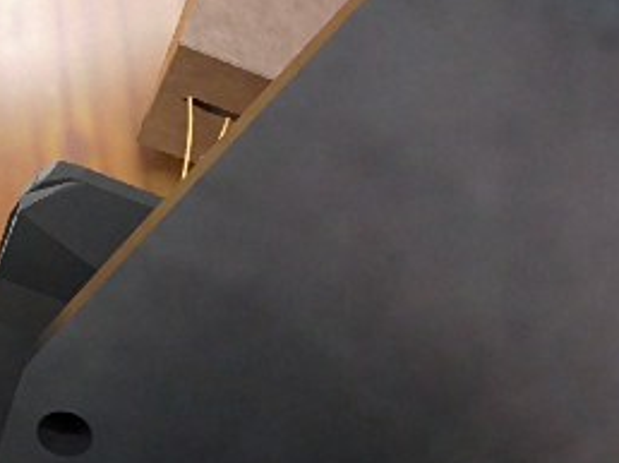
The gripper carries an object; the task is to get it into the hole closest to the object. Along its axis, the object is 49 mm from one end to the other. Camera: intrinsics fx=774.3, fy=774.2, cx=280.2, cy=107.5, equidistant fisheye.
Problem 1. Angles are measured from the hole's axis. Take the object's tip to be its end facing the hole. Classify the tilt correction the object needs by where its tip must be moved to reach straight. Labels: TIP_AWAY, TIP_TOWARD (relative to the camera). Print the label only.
TIP_TOWARD
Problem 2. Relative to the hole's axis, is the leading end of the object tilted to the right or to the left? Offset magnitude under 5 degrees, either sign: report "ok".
ok
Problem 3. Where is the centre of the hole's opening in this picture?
(233, 117)
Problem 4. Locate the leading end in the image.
(232, 120)
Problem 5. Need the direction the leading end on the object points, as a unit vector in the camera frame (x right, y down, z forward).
[0.17, -0.78, 0.60]
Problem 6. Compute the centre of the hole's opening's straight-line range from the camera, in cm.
17.3 cm
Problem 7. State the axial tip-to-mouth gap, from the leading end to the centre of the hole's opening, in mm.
1 mm
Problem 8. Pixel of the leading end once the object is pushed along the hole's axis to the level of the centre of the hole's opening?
(233, 116)
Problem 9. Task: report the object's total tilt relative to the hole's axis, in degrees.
6 degrees
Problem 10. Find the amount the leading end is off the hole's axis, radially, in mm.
0 mm
